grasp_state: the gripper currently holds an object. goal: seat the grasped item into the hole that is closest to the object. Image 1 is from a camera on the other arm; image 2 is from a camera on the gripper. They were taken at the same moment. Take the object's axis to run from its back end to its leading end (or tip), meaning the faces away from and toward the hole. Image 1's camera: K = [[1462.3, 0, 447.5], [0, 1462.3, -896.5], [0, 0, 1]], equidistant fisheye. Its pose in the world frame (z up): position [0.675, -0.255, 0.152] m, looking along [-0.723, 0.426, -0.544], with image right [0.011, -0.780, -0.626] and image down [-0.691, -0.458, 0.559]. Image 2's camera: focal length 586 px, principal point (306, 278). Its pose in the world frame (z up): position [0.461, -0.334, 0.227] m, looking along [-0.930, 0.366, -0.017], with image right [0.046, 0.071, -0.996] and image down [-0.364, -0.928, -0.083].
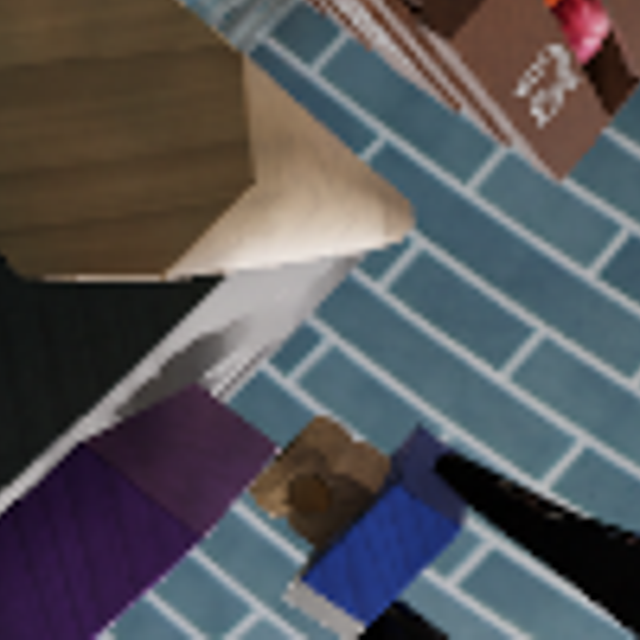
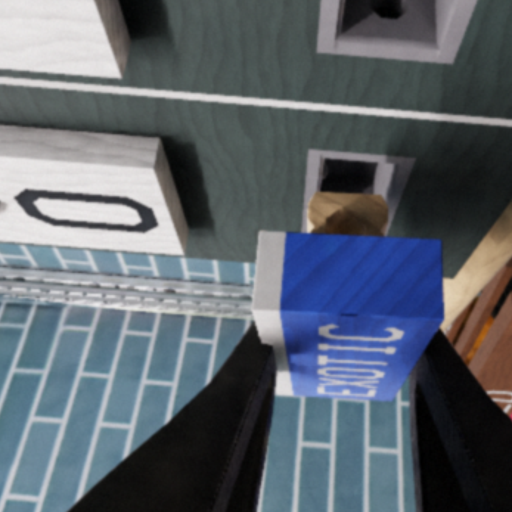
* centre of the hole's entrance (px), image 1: (235, 381)
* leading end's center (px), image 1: (283, 450)
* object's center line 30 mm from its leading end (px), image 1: (396, 529)
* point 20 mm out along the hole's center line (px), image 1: (304, 433)
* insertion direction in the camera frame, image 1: [-0.79, -0.45, 0.43]
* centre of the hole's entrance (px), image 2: (351, 201)
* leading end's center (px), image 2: (344, 230)
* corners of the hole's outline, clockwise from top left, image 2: (322, 158), (398, 165), (374, 235), (313, 230)
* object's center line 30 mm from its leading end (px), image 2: (340, 342)
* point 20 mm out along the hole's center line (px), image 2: (348, 262)
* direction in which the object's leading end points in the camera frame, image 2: [0.06, -0.92, 0.38]
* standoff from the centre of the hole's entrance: 1.88 cm
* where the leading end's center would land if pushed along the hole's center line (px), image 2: (347, 167)
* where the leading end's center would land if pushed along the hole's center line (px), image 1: (215, 397)
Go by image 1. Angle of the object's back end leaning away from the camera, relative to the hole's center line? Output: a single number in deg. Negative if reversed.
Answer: 0
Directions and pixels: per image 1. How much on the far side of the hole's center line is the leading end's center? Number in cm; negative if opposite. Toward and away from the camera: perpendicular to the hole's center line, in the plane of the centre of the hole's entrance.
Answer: -1.70
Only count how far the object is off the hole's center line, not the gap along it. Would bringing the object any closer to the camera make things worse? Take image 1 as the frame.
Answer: Yes
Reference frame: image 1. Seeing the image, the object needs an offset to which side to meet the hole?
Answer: The right
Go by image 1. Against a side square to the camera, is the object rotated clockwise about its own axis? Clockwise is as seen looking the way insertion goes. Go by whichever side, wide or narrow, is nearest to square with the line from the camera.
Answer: no
